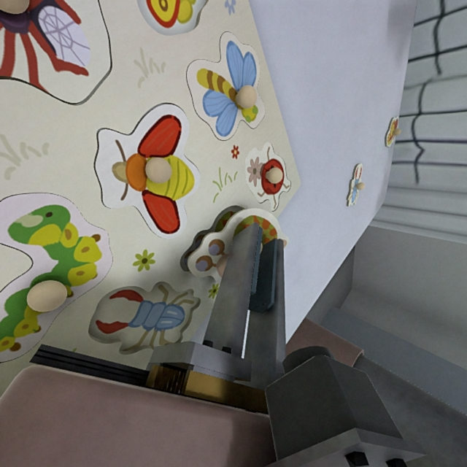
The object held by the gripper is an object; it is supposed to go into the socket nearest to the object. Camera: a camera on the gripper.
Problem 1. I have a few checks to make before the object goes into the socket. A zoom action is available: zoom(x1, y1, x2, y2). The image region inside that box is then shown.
zoom(110, 160, 290, 340)
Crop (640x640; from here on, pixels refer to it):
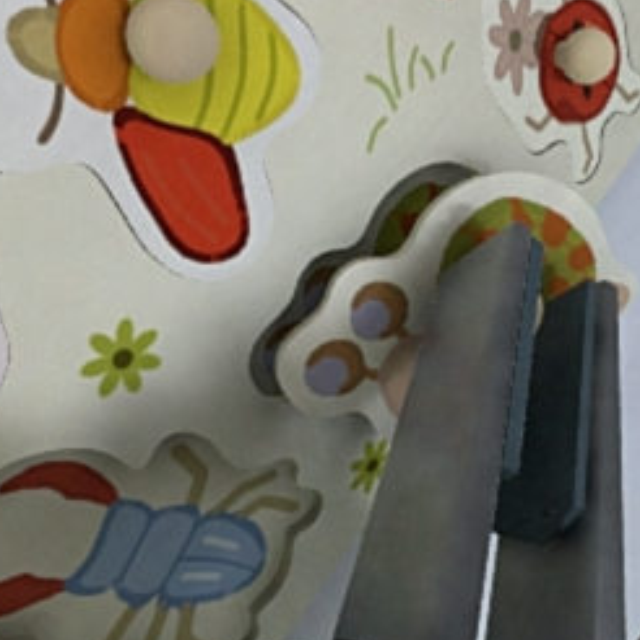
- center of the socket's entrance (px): (404, 302)
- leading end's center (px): (464, 321)
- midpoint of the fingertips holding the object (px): (527, 283)
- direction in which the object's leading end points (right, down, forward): [-0.34, -0.15, 0.93]
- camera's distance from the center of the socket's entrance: 16.0 cm
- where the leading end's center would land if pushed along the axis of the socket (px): (405, 296)
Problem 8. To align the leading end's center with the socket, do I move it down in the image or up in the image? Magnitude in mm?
down, 1.2 mm
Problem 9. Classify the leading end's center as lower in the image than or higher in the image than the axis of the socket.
higher
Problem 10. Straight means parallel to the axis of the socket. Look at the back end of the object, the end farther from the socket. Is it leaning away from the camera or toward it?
Toward it
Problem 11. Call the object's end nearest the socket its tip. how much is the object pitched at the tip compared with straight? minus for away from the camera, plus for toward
-24°
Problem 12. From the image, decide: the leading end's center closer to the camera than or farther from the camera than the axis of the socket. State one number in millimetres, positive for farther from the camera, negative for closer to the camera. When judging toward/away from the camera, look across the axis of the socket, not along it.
-0.5
